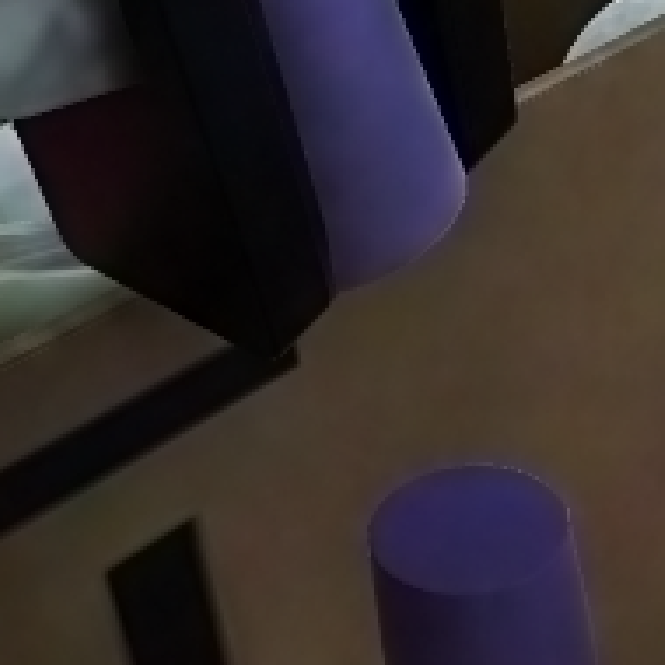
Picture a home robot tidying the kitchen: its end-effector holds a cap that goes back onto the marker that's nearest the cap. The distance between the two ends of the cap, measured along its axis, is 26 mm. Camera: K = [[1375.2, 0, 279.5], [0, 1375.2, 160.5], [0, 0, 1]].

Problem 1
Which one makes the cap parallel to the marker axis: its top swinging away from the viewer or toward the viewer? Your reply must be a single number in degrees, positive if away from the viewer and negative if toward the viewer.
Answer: +4.8

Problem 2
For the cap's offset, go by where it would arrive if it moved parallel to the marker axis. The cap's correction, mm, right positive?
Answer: 3.9 mm

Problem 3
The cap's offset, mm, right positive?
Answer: -3.9 mm

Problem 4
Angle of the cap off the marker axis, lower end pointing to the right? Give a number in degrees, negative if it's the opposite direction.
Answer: +15.2

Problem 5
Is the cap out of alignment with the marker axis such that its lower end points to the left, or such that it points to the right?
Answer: right

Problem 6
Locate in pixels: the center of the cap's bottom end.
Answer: (364, 226)

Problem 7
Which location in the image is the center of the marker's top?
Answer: (467, 523)

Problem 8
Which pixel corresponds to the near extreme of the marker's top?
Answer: (480, 592)

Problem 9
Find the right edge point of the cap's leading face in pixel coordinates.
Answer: (470, 182)

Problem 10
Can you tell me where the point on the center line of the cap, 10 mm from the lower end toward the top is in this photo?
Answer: (303, 110)

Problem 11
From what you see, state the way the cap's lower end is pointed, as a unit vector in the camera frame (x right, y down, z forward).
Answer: [0.43, 0.80, 0.42]

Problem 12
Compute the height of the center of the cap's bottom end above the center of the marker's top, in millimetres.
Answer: 26.3 mm
